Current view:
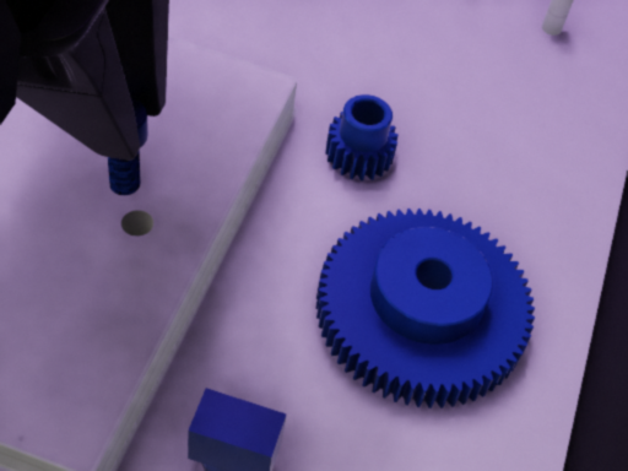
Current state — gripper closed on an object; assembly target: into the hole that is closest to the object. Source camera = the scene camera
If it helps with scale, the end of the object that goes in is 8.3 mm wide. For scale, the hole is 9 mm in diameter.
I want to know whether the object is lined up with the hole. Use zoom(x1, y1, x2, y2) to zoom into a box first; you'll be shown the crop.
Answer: zoom(40, 150, 170, 280)
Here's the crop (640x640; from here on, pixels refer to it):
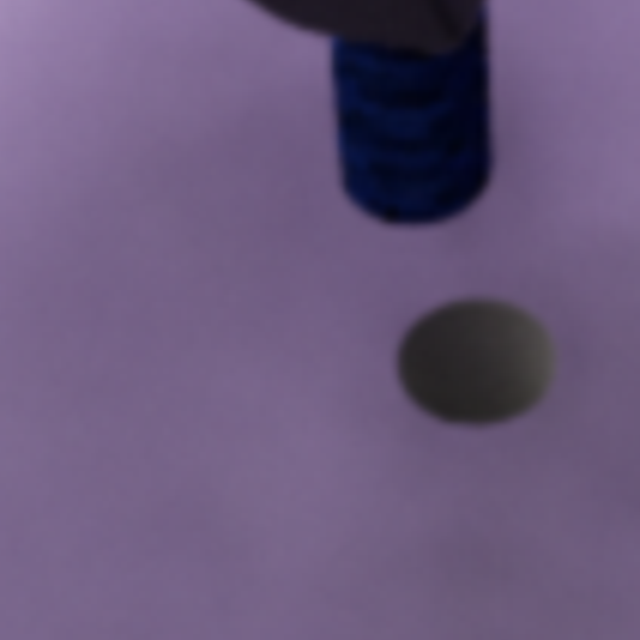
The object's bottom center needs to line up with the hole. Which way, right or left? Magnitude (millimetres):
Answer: 2.8 mm right
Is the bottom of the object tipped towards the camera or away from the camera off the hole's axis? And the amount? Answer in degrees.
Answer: 0°
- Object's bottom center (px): [417, 172]
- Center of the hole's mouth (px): [477, 360]
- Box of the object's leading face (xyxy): [341, 115, 492, 230]
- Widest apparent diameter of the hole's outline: 157 px
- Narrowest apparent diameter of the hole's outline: 123 px
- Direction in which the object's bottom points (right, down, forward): [-0.11, 0.59, 0.80]
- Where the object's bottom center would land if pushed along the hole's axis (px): [428, 360]
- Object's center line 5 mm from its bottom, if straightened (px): [413, 114]
